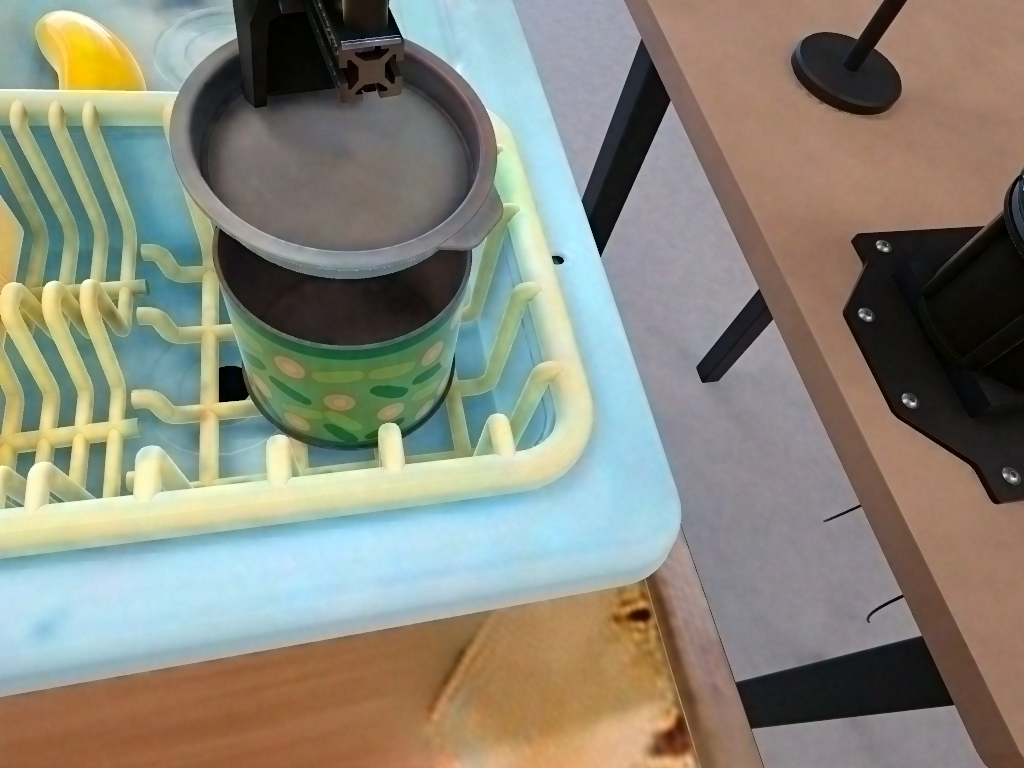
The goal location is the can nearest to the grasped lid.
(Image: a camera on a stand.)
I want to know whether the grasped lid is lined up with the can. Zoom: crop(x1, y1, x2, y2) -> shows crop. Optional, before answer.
crop(110, 60, 600, 550)
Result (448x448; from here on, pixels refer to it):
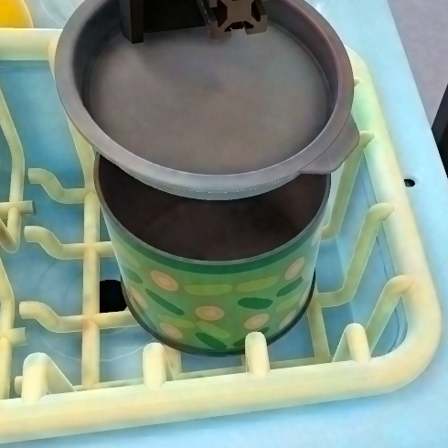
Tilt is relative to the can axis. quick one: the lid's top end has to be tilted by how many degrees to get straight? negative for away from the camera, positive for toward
-5°
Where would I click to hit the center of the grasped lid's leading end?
[212, 97]
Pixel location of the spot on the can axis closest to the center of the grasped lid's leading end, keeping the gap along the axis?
[213, 96]
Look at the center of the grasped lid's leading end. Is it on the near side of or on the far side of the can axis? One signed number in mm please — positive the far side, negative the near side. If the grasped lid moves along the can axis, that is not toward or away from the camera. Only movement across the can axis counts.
-0.3
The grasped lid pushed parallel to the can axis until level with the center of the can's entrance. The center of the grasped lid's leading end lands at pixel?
[215, 169]
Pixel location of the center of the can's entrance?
[216, 168]
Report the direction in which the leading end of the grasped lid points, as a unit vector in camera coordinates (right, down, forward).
[-0.20, 0.41, 0.89]
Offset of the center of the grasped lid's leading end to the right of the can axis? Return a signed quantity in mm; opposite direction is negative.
-0.3
